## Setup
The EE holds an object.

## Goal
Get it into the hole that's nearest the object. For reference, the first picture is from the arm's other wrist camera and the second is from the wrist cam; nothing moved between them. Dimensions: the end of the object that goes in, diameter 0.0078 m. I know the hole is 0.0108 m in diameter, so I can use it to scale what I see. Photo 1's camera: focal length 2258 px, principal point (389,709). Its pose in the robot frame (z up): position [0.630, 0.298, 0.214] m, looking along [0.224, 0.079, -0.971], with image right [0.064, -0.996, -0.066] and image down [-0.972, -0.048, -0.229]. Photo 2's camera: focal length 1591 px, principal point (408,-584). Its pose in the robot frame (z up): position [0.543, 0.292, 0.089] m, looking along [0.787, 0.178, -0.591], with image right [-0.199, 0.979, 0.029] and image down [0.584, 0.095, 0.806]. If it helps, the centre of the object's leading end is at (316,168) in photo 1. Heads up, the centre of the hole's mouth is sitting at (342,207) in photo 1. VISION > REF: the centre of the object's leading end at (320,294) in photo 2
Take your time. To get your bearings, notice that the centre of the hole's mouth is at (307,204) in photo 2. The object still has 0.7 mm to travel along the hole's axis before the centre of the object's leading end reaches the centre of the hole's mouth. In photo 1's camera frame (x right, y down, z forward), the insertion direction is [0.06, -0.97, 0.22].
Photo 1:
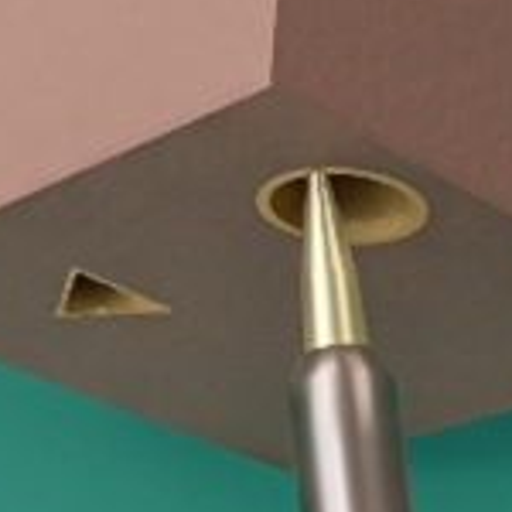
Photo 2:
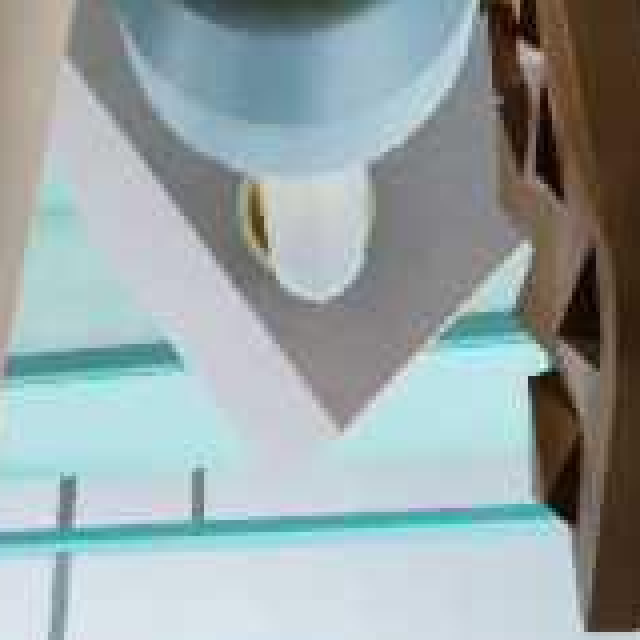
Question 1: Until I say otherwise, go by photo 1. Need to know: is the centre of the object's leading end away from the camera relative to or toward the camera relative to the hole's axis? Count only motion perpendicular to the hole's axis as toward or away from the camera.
Toward

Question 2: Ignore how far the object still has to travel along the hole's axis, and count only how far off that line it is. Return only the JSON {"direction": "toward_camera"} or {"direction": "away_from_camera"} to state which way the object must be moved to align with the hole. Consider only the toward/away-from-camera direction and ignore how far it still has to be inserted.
{"direction": "away_from_camera"}

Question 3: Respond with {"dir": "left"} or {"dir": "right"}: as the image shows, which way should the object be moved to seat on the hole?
{"dir": "right"}

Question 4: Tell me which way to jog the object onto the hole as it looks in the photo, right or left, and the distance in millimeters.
Right, 2.1 millimeters

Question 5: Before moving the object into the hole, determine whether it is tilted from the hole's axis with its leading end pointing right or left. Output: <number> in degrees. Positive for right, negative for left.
-10

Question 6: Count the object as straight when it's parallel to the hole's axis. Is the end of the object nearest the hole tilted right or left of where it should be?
left

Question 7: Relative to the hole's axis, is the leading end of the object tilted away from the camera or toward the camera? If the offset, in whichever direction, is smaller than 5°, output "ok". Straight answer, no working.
ok

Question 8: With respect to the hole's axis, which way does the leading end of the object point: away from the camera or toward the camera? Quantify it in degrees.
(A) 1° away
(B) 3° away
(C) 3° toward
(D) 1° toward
C
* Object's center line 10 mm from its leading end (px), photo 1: (331,303)
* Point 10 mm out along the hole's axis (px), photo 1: (332,333)
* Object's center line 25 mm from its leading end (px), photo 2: (315,217)
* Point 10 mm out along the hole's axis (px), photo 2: (324,182)
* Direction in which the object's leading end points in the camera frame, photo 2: [-0.03, 0.66, 0.75]
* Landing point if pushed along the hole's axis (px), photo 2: (318,295)
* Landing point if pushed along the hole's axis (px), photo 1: (317,160)

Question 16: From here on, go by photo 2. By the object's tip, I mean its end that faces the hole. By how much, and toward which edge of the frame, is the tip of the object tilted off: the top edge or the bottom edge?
4° toward the bottom edge

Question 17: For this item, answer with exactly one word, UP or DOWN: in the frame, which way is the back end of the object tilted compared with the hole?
UP
